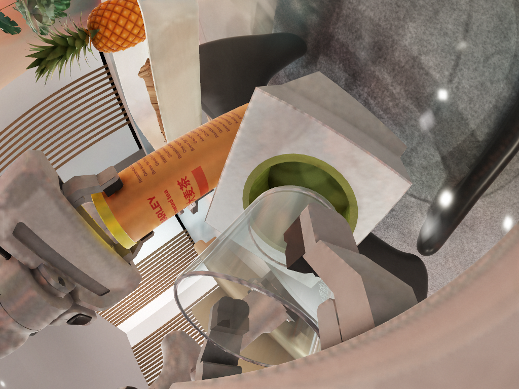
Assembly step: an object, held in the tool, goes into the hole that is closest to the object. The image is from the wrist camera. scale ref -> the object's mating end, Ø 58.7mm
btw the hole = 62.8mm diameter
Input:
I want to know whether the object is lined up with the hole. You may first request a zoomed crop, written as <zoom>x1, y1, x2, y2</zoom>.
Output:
<zoom>180, 110, 450, 380</zoom>
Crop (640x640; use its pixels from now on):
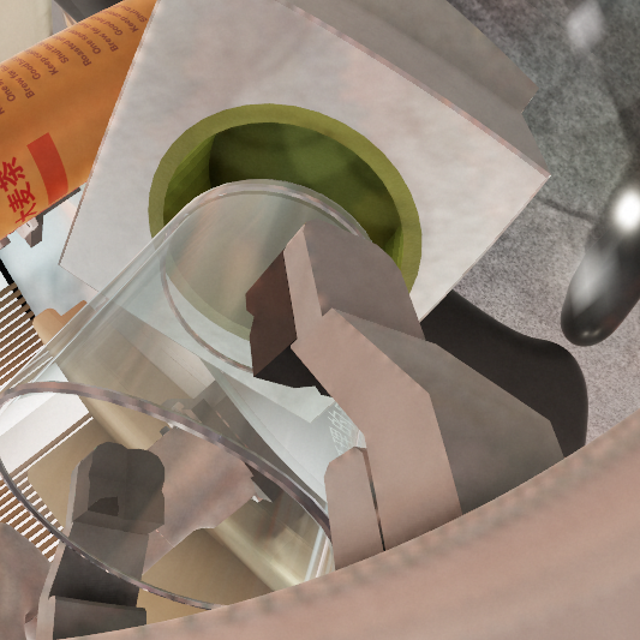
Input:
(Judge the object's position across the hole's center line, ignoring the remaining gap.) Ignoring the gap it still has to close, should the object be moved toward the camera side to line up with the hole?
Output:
Yes
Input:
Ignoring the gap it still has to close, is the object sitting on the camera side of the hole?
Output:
No
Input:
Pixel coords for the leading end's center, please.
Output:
(273, 280)
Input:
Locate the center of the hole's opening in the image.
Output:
(277, 242)
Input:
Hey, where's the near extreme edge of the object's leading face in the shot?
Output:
(316, 189)
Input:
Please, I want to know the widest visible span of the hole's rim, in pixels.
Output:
248
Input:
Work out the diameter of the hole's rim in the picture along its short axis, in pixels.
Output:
207
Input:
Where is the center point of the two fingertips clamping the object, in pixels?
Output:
(195, 381)
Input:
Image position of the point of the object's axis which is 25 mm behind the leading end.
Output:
(241, 346)
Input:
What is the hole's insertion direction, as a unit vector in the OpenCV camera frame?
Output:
[0.38, -0.45, 0.81]
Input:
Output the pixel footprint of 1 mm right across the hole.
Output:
4.0
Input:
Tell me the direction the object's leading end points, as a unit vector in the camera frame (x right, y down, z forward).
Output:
[0.38, -0.44, 0.82]
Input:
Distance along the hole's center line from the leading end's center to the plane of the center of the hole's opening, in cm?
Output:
0.90 cm
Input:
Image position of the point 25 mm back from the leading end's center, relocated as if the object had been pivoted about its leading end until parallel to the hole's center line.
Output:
(241, 347)
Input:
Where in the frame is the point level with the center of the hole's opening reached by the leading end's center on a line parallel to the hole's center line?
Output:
(282, 261)
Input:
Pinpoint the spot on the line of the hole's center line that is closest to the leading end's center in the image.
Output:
(268, 261)
